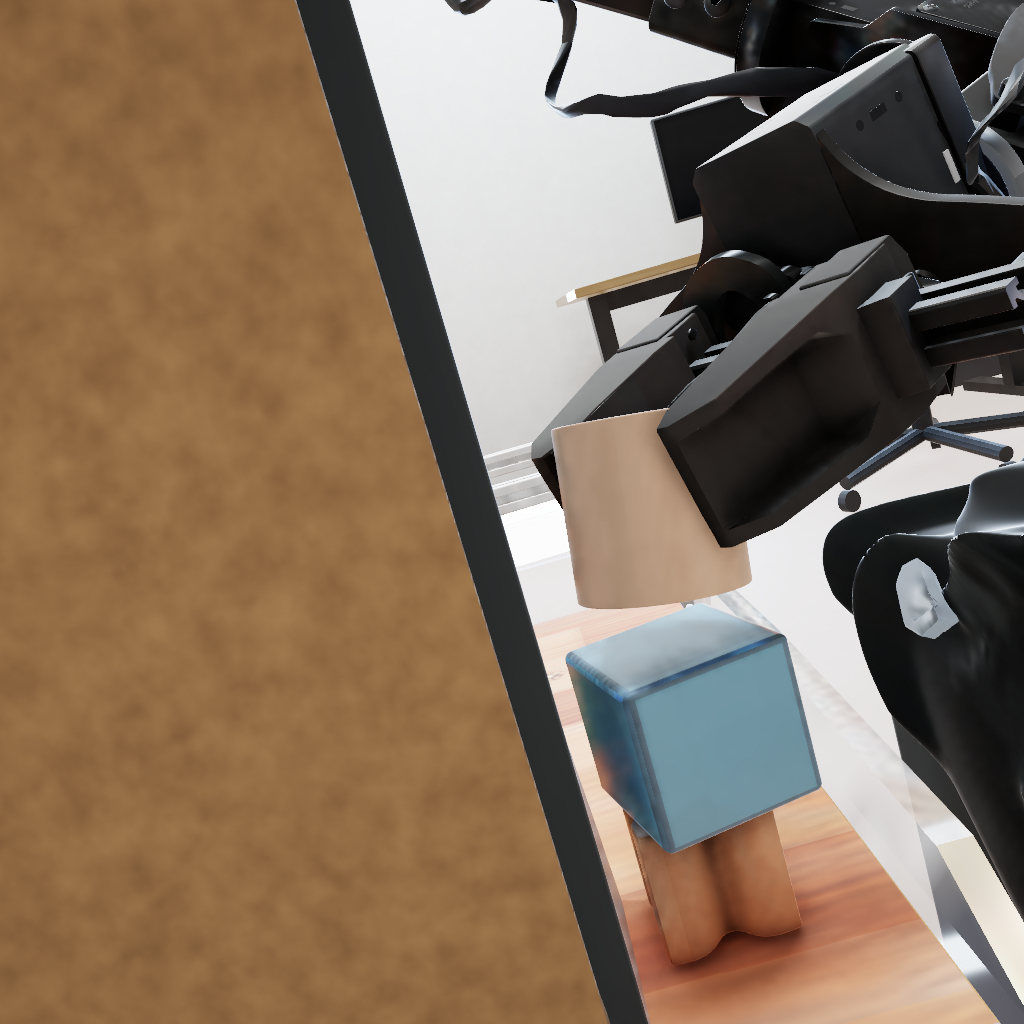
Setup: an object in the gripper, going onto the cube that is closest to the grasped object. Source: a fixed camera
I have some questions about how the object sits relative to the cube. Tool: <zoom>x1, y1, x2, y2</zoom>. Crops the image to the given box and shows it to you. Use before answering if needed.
<zoom>480, 350, 910, 780</zoom>
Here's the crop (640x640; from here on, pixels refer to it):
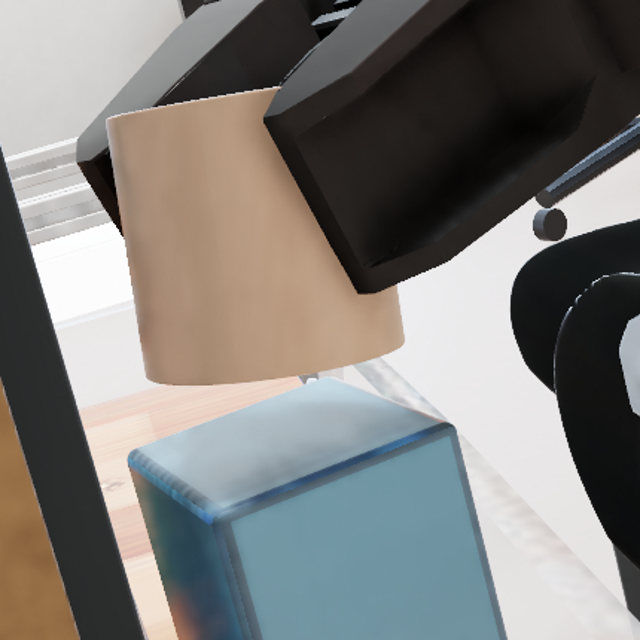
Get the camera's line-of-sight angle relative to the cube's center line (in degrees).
71°
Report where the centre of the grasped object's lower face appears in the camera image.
x=273, y=359
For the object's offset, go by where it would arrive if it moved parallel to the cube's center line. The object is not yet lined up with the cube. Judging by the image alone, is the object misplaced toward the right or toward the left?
Toward the right
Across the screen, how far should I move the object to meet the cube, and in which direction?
1.7 mm to the left
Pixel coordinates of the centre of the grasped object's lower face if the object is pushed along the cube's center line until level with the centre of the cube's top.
x=296, y=443
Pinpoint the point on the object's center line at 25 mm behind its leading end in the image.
x=240, y=139
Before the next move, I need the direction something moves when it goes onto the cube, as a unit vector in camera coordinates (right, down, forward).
[0.27, 0.95, 0.17]
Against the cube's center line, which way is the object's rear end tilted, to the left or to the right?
Right
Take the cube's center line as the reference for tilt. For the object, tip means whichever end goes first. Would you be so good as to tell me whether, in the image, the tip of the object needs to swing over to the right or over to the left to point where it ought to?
It needs to swing 6° over to the right.
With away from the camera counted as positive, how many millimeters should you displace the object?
3.8 mm
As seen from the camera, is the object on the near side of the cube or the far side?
near
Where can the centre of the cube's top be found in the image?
x=279, y=436
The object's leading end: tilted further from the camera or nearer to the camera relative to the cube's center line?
Nearer
